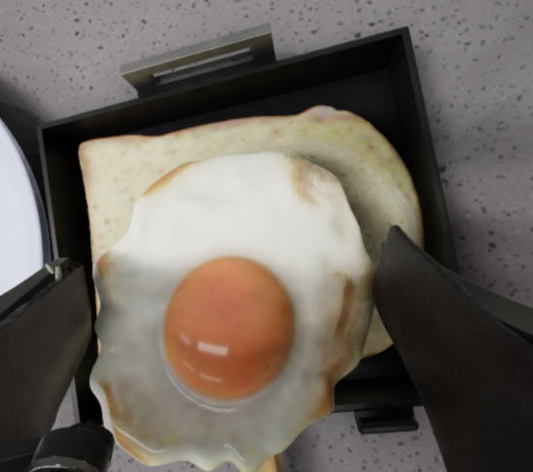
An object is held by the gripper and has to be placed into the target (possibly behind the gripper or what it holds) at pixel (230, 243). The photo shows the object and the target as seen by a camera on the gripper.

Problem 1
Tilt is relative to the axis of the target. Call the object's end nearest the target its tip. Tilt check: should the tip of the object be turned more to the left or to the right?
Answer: right
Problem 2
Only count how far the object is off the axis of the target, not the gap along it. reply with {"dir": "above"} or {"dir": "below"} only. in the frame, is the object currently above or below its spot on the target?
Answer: {"dir": "below"}
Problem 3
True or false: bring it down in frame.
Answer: False
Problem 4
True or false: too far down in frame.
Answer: True
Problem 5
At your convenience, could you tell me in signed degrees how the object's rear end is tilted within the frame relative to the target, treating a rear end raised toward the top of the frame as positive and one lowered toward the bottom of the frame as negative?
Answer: +12.6°
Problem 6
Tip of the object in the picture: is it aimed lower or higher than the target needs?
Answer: lower
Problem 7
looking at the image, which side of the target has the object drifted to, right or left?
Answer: right
